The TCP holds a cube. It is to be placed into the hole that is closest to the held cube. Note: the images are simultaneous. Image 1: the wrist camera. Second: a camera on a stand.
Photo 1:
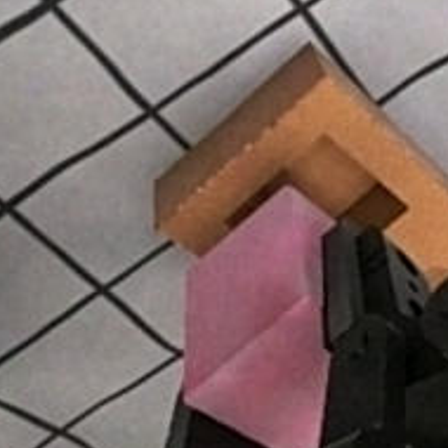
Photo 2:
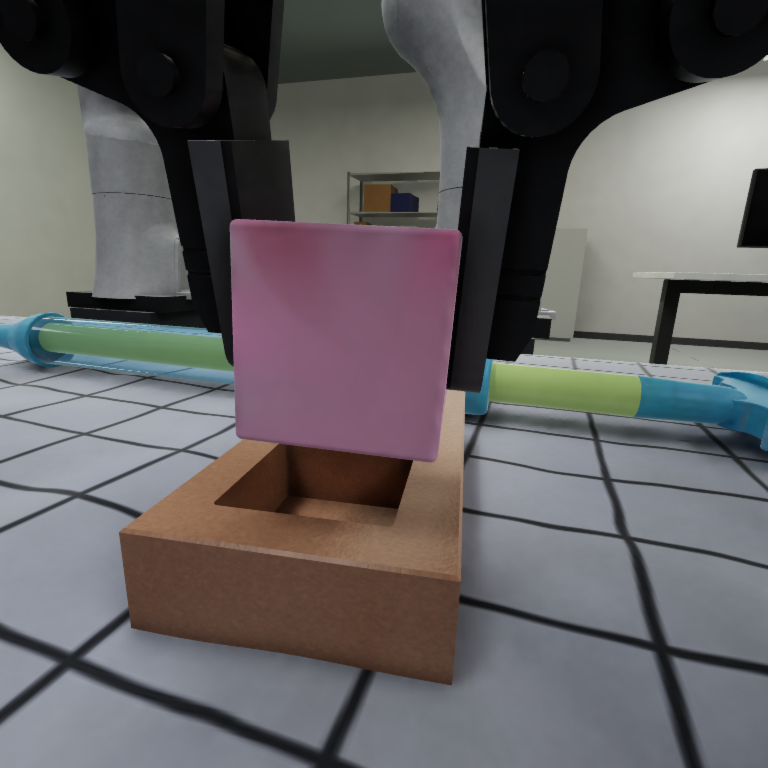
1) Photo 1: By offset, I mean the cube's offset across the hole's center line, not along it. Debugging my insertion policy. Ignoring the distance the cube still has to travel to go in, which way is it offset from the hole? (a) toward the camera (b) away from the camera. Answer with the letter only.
a
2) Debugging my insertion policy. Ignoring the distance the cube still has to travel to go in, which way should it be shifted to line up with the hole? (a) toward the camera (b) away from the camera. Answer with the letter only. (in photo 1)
b
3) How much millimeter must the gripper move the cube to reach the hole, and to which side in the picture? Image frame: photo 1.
11 mm to the right
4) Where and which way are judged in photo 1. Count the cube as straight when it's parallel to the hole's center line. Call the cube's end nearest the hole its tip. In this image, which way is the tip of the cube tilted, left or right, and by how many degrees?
Right, 3 degrees
